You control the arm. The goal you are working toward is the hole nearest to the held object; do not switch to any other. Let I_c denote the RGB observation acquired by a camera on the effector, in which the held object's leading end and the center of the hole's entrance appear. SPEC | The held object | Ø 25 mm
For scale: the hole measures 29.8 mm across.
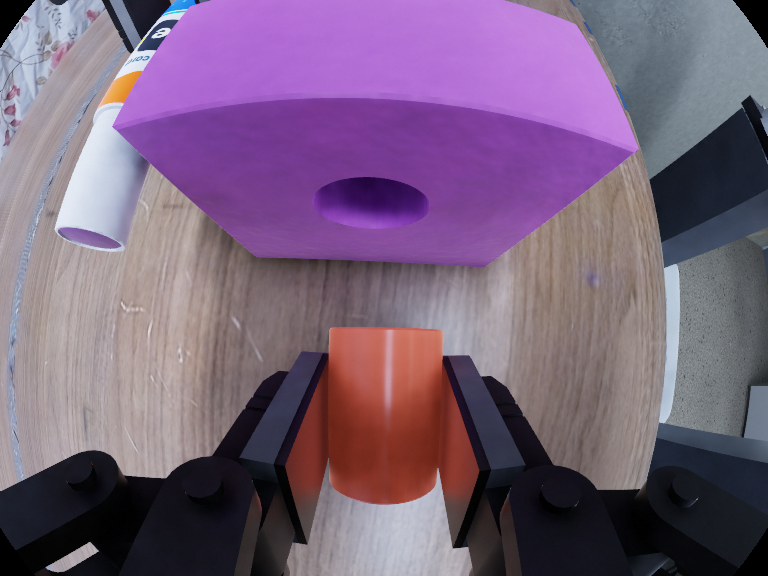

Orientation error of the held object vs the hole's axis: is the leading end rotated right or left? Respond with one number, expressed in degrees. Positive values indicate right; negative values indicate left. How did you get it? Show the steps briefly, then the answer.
Leading end at (386, 329)
30 mm back along its center line: (383, 459)
If it were straight, that would be at (381, 460)
The difference has a component of 2.3 px right
At about 4.42 px/mm, that's 2.3 / 4.42 = 0.5 mm
Its back end leans asin(0.5 / 30) = 1° that way, so its leading end points left
Answer: -1
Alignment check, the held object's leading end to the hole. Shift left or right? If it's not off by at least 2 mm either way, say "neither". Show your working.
Leading end at (386, 329), hole at (370, 207)
Gap along the axis ≈ 30.7 mm
Pushed straight in, it lands at (390, 202)
Its miss has a component of 19.3 px right
Scale that way ≈ 4.02 px/mm
Offset = 19.3 / 4.02 = 4.8 mm
Answer: Left
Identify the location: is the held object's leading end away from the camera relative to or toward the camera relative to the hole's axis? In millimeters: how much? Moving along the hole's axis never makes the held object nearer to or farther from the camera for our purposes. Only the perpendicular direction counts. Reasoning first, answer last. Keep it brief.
Leading end at (386, 329), hole at (370, 207)
Gap along the axis ≈ 30.7 mm
Pushed straight in, it lands at (390, 202)
Its miss has a component of 5.4 px toward the camera
Scale that way ≈ 1.74 px/mm
Offset = 5.4 / 1.74 = 3.1 mm
Answer: Toward, 3.1 mm
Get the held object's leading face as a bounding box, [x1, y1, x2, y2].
[329, 327, 442, 331]
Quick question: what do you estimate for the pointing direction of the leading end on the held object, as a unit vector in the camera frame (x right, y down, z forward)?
[0.02, -0.99, 0.17]
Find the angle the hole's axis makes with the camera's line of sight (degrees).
64°
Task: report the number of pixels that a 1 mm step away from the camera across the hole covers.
1.7
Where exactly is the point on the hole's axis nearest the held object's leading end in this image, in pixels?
(364, 329)
